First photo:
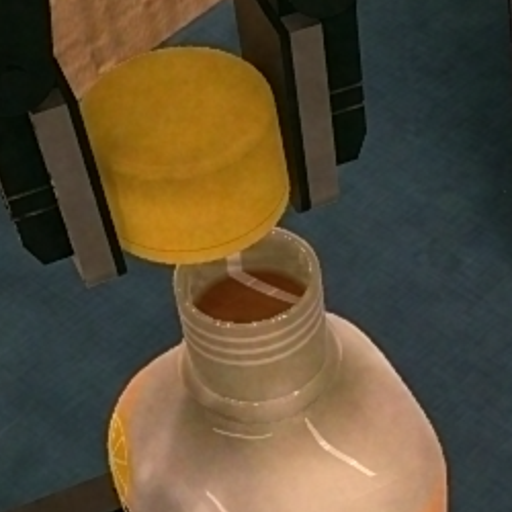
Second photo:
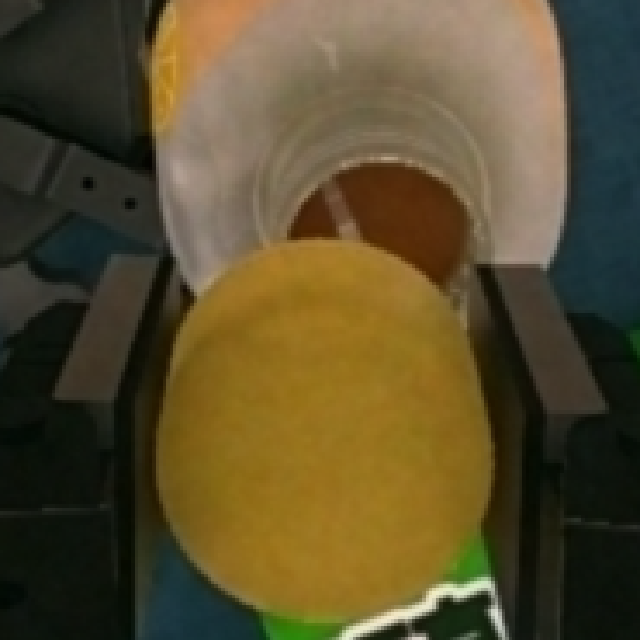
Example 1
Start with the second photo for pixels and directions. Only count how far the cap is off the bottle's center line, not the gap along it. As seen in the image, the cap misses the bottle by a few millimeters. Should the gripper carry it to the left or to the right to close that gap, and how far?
To the right, 8.2 mm
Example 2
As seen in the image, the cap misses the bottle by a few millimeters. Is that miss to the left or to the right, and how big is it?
To the left, 8.2 mm
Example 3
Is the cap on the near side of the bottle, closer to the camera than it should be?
No
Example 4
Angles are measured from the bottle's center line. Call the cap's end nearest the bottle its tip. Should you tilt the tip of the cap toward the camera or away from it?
toward
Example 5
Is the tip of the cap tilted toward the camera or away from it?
away
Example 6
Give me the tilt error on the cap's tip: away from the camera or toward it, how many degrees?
Away from the camera, 2°
